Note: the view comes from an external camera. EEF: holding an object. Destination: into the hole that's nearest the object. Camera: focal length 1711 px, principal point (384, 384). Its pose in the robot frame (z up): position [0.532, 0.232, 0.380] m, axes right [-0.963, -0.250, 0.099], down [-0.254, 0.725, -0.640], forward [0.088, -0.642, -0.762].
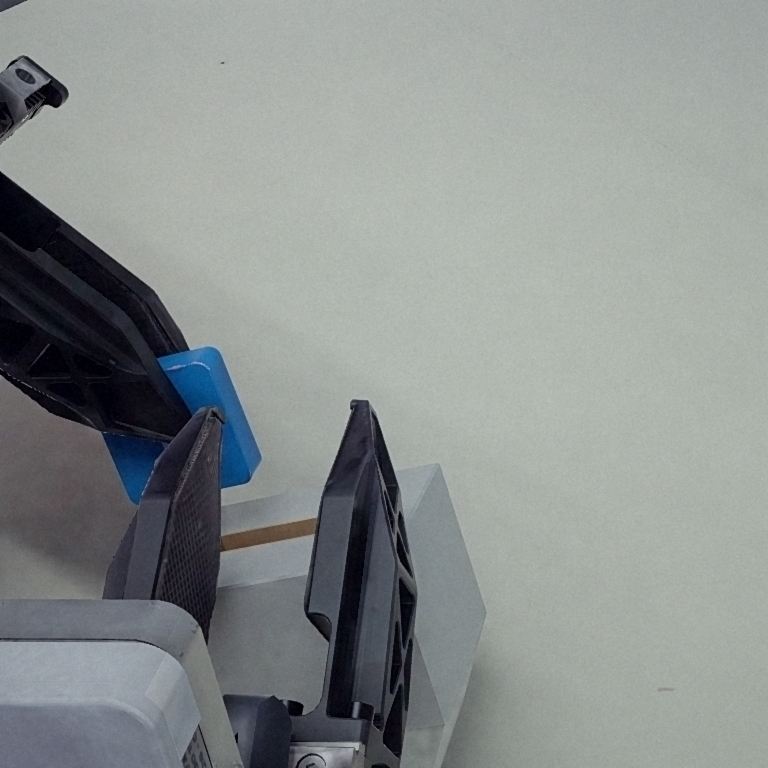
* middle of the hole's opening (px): (276, 533)
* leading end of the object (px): (199, 486)
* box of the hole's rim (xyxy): [207, 511, 347, 554]
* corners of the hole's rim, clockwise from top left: (220, 536), (347, 511), (336, 529), (207, 554)
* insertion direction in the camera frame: [0.29, 0.92, 0.28]
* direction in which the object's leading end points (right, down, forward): [0.32, 0.88, 0.34]
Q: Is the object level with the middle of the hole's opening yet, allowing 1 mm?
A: no
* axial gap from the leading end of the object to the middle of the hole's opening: 14.0 mm
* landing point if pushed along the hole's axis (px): (218, 539)
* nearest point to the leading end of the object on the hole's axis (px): (258, 479)
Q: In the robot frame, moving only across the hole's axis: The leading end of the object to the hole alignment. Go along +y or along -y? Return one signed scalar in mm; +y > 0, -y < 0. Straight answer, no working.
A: 0.3
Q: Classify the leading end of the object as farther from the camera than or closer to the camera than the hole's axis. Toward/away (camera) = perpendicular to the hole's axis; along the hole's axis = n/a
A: farther
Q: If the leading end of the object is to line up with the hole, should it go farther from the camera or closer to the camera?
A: closer
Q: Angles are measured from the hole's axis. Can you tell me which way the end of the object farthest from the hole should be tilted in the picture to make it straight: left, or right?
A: Right
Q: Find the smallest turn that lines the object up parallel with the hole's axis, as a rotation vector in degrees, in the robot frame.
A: [4, 0, -2]
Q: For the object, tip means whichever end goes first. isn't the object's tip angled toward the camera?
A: no
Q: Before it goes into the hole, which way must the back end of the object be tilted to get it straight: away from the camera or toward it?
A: The back end must be tilted 4° away from the camera.
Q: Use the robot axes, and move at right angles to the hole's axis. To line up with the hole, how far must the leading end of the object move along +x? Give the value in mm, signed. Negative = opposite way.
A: -14.3
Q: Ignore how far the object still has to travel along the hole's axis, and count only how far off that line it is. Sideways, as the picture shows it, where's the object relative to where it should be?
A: Too far left
